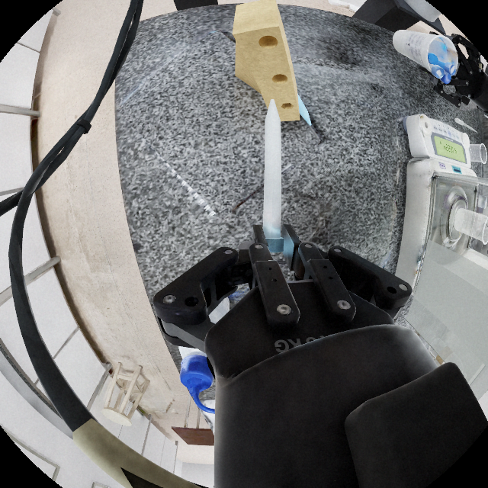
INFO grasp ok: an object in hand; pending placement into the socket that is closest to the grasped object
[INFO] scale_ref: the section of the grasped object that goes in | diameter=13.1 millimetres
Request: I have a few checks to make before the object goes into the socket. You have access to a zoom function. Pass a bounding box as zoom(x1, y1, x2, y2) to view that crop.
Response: zoom(220, 70, 330, 180)
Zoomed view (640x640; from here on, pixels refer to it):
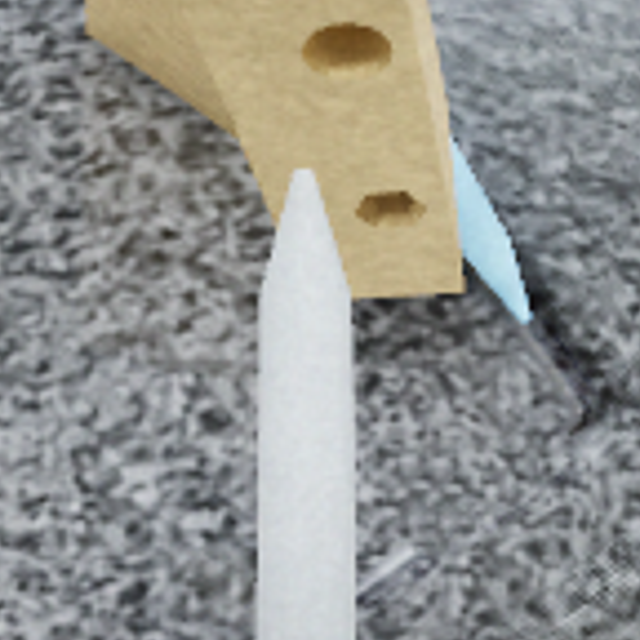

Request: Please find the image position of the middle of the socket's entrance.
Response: [347, 52]

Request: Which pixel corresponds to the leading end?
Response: [303, 173]

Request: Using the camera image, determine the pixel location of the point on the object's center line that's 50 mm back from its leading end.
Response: [306, 468]

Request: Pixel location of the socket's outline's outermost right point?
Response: [393, 53]

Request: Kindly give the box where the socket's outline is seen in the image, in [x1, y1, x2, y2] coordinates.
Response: [301, 23, 393, 80]

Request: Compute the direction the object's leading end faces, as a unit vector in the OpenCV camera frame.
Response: [0.02, -0.99, -0.14]

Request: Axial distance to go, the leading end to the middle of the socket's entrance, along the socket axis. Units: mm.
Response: 29.4 mm

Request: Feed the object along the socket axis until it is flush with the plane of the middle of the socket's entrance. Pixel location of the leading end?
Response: [298, 43]

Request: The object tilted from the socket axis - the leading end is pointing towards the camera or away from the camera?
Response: Towards

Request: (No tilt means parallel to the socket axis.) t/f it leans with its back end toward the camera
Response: false

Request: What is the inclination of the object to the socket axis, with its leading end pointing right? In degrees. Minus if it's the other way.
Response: 0

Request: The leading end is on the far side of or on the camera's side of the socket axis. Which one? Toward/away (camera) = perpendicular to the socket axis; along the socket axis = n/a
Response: Camera's side

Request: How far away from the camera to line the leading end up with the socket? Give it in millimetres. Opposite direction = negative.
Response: 2.4
